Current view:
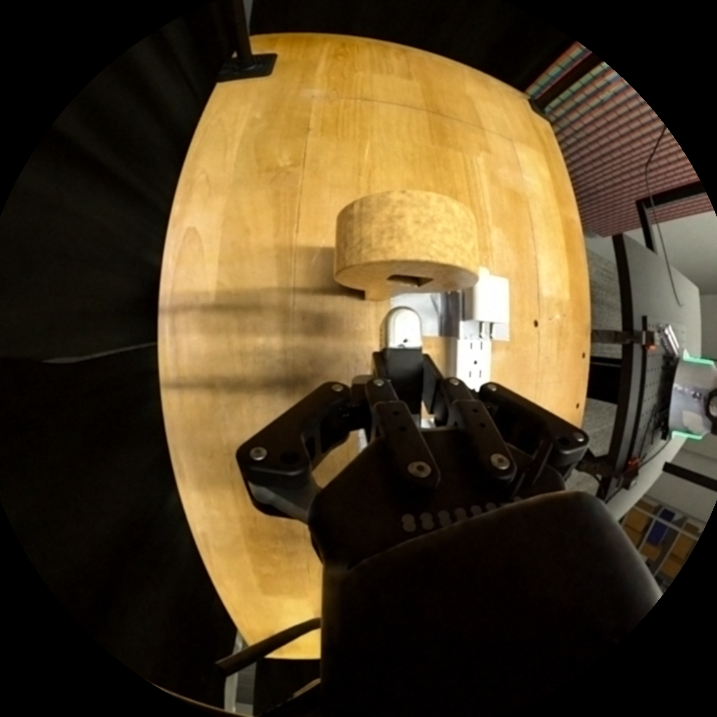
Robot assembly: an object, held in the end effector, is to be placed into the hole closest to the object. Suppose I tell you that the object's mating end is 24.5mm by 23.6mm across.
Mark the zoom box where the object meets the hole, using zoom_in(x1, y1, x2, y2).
zoom_in(300, 210, 510, 420)
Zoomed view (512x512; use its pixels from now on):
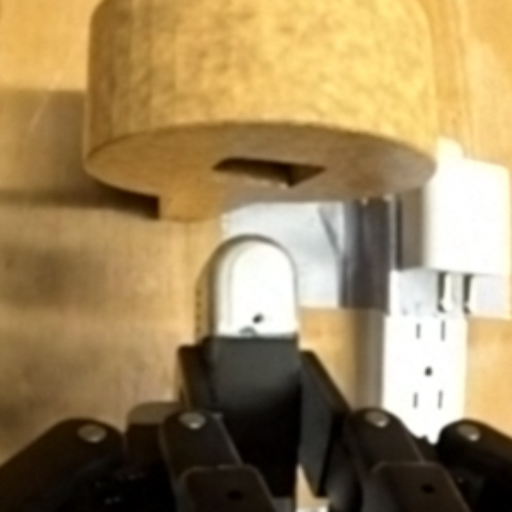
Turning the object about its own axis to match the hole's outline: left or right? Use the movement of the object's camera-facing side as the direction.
Right
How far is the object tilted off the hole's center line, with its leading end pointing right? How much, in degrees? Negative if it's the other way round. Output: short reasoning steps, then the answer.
Leading end at (244, 242)
50 mm back along its center line: (244, 438)
If it were straight, that would be at (239, 435)
The difference has a component of 5.0 px right
At about 3.91 px/mm, that's 5.0 / 3.91 = 1.3 mm
Its back end leans asin(1.3 / 50) = 1° that way, so its leading end points left
Answer: -1
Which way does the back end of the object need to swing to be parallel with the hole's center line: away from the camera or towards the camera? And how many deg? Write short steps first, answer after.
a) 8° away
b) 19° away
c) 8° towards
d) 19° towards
If it were straight, the object would be seen about 83° from end-on
It's seen about 75° from end-on
Its back end leans 83 - 75 = 8° towards the camera, so its leading end points away from the camera
Answer: a
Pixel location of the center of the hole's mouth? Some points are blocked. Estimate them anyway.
(261, 173)
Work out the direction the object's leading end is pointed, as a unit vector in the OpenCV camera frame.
[0.02, -1.00, 0.08]
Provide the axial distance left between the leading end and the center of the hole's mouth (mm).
18.3 mm
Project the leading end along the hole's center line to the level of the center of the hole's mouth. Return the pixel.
(244, 173)
